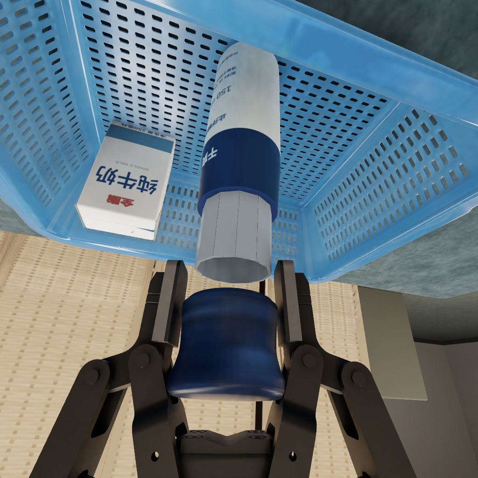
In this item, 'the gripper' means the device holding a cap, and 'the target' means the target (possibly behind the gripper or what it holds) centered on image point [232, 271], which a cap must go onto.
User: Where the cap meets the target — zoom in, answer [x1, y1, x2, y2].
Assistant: [140, 228, 390, 478]
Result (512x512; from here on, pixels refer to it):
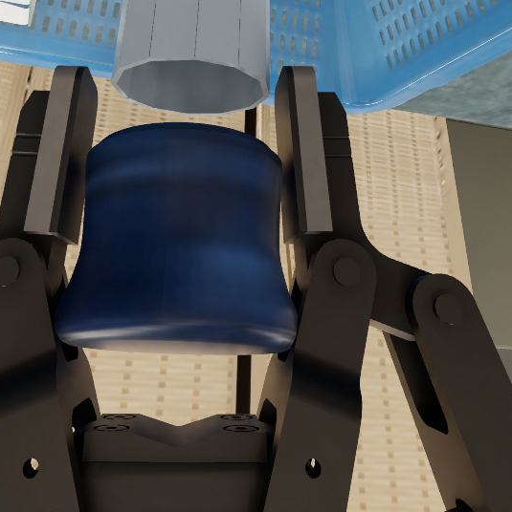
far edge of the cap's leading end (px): (183, 185)
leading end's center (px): (185, 157)
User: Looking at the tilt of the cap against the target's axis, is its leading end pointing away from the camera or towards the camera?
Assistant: away
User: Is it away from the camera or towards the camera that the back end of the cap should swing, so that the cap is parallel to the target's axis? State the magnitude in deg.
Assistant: away, 6°
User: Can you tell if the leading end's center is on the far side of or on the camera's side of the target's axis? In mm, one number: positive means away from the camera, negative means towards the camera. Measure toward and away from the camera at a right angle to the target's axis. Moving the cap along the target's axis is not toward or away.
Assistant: 2.7
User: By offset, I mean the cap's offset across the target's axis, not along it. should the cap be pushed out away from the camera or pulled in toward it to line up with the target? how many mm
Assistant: pulled in toward the camera, 2.7 mm
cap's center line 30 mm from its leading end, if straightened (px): (174, 300)
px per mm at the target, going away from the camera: 1.5
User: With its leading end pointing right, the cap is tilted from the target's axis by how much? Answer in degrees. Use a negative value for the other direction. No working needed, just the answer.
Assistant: -2
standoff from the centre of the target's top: 16.0 mm
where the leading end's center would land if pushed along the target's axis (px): (190, 93)
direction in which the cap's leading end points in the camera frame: [0.03, -0.83, 0.56]
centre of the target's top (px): (190, 90)
